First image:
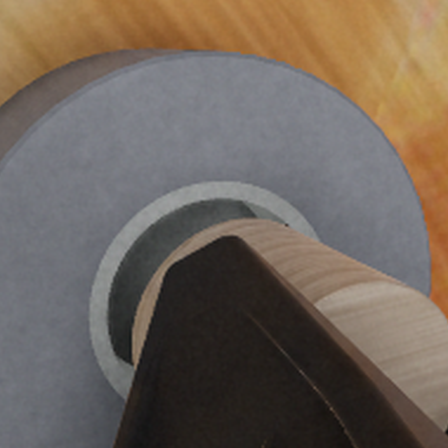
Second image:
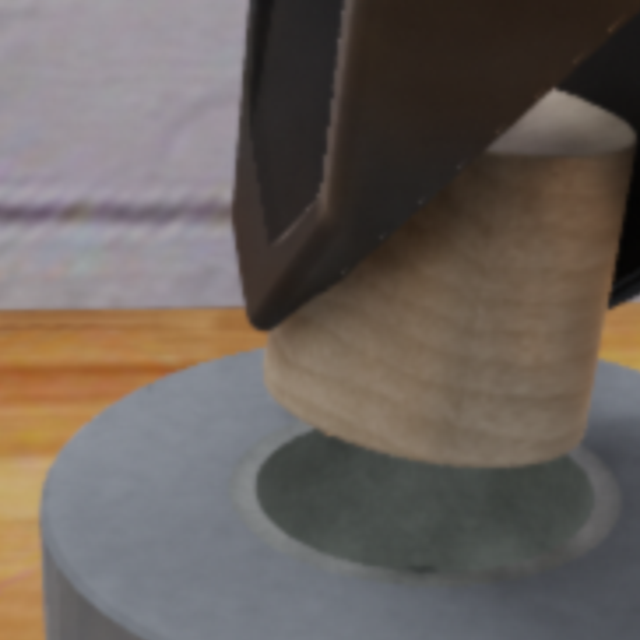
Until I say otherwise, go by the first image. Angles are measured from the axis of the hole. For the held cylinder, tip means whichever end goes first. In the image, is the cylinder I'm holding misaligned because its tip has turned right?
No
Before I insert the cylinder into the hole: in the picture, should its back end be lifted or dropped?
Lifted
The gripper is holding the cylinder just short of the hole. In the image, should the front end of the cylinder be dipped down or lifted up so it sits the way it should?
down
